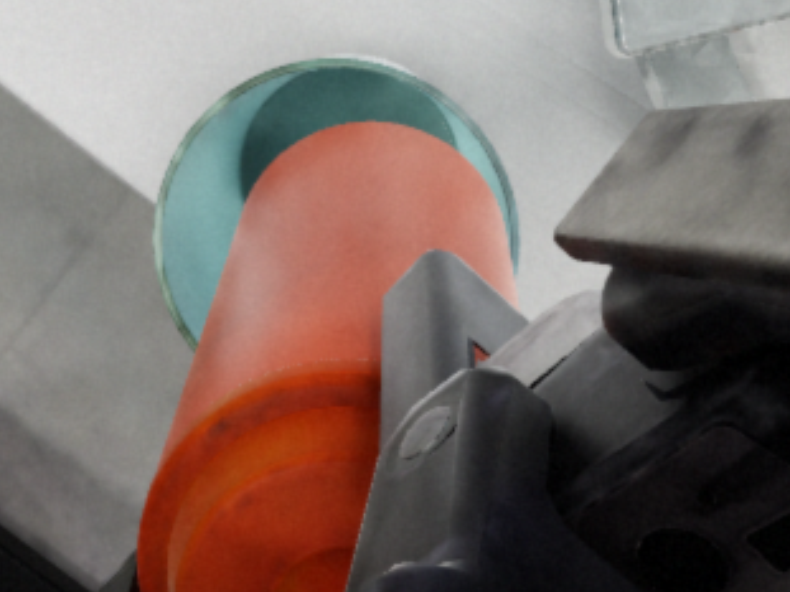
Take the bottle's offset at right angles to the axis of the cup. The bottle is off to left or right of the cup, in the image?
Right

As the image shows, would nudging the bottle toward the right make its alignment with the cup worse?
Yes

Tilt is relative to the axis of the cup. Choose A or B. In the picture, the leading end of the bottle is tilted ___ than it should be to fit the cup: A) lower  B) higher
B

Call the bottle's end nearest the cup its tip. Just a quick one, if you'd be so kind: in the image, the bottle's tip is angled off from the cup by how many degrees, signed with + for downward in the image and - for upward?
-7°

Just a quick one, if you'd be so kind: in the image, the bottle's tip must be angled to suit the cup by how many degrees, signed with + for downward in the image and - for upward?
+7°
